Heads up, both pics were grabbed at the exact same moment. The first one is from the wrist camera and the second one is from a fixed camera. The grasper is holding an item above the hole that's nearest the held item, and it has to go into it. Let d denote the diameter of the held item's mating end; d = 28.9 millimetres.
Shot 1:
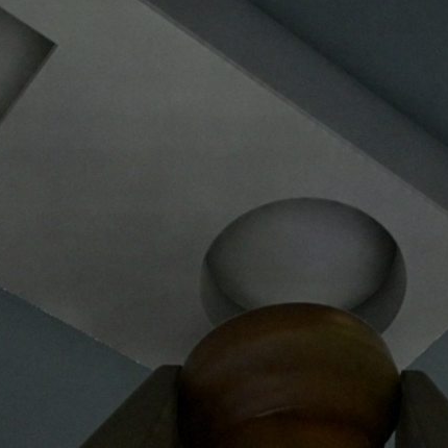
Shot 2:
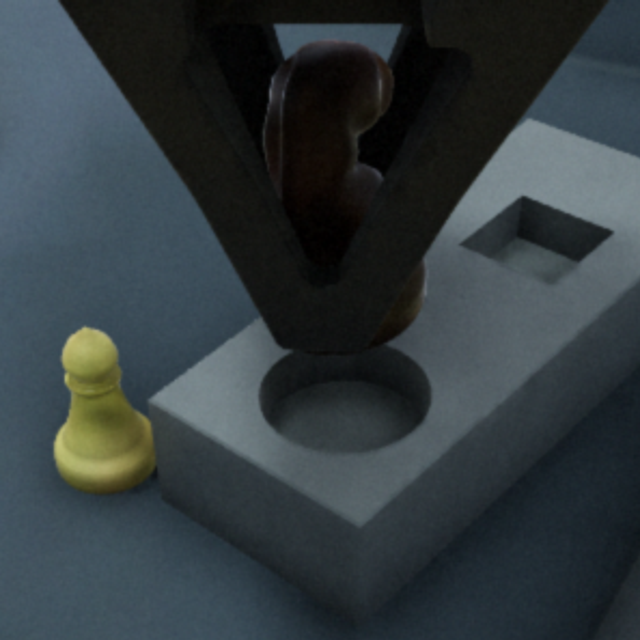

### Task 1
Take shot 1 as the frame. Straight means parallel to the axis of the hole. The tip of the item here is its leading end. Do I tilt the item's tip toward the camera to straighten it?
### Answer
No.
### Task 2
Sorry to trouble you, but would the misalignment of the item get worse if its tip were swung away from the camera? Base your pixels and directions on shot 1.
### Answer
No
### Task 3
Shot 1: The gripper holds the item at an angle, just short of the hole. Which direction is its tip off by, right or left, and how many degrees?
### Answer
Left, 4 degrees
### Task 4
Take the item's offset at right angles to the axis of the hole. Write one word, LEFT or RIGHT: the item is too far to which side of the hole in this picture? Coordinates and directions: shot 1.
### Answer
LEFT
